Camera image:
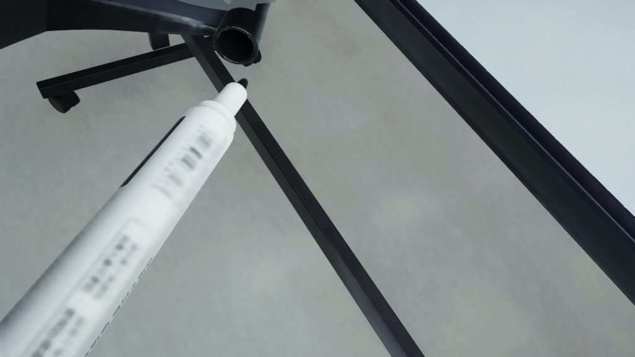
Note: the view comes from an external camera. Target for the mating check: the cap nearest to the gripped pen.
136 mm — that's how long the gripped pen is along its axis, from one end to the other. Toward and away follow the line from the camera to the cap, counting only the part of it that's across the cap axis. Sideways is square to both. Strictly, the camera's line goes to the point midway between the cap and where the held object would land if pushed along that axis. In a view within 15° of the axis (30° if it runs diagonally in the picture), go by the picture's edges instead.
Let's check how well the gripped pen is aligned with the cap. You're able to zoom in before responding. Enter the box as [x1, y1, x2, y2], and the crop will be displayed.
[150, 10, 320, 180]
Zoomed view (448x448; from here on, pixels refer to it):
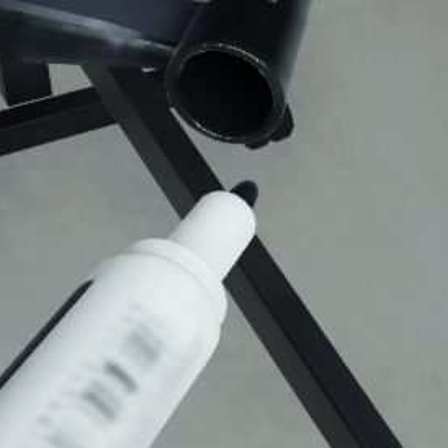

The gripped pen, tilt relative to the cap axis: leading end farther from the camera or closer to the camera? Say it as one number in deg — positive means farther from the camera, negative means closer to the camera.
5

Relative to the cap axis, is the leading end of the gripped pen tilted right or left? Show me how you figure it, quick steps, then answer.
Leading end at (252, 185)
30 mm back along its center line: (143, 326)
If it were straight, that would be at (191, 365)
The difference has a component of 59.2 px left
At about 9.7 px/mm, that's 59.2 / 9.7 = 6.1 mm
Its tail end leans asin(6.1 / 30) = 12° that way, so its leading end points right
Answer: Right

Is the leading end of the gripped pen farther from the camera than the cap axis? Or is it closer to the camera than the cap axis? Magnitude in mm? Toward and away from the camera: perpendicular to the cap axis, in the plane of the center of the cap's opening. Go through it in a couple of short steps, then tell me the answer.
Leading end at (252, 185), cap at (224, 95)
Gap along the axis ≈ 4.1 mm
Pushed straight in, it lands at (259, 164)
Its miss has a component of 49.4 px farther from the camera
Scale that way ≈ 6.37 px/mm
Offset = 49.4 / 6.37 = 7.8 mm
Answer: Farther, 7.8 mm
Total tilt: 13 degrees
